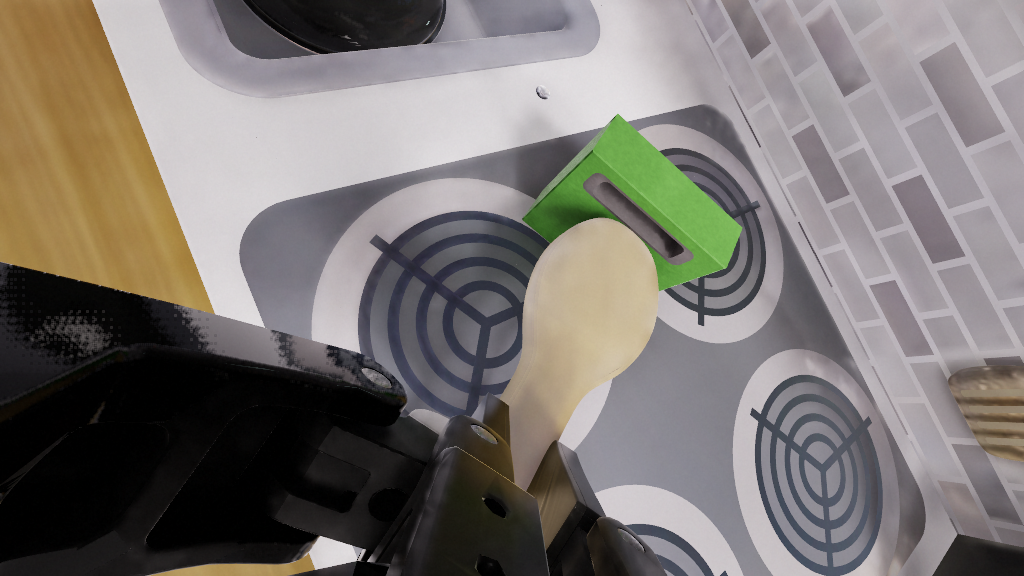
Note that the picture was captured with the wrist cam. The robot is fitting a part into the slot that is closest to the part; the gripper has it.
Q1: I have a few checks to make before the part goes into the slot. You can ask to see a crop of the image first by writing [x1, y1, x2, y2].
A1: [370, 130, 800, 560]
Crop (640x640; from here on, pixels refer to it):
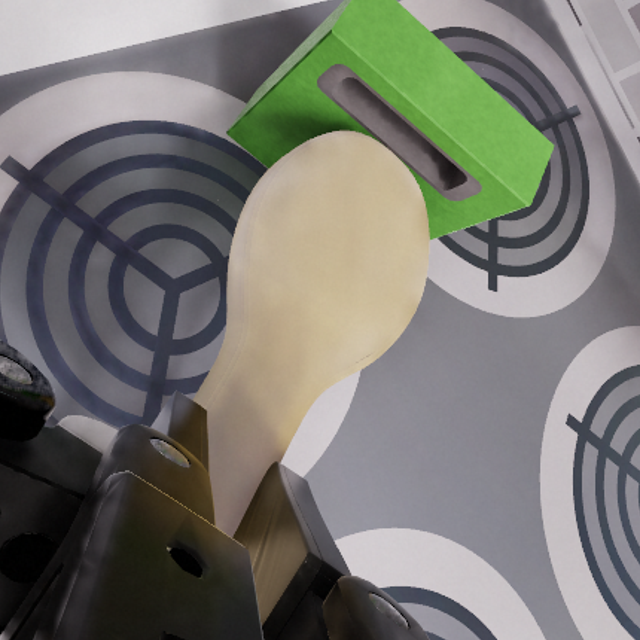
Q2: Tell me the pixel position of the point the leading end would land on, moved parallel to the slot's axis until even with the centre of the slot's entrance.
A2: x=387, y=151
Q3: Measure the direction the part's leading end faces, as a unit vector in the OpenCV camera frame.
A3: [0.51, -0.77, 0.40]
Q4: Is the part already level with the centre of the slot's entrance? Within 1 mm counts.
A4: yes
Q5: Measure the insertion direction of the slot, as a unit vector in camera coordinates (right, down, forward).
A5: [0.51, -0.75, 0.42]
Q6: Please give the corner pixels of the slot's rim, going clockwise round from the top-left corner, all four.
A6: x=327, y=92, x=350, y=73, x=472, y=180, x=443, y=192
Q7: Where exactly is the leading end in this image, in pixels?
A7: x=386, y=153
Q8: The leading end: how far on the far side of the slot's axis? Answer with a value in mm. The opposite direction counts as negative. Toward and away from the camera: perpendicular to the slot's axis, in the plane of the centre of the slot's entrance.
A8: 7
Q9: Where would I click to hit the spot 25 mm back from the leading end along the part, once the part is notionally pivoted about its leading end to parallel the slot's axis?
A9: x=341, y=234
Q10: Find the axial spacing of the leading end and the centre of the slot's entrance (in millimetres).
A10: 1
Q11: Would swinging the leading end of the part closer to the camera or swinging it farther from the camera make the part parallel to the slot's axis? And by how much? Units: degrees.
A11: 1 degree farther
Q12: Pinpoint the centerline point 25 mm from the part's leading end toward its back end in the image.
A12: x=340, y=235
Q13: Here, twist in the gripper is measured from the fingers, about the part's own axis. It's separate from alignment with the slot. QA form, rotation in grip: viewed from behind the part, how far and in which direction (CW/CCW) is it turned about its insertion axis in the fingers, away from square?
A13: 12° CW
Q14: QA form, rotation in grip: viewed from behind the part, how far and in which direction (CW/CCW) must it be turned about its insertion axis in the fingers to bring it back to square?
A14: 12° CCW
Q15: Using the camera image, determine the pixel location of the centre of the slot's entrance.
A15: x=399, y=135
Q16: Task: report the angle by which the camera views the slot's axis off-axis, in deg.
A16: 49
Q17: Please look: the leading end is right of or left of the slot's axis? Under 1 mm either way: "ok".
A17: ok
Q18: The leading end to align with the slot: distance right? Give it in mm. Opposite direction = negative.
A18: 1
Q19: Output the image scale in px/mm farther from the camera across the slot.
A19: 3.0
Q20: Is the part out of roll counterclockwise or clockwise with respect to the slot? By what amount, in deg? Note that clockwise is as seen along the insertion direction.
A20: 1 degree clockwise
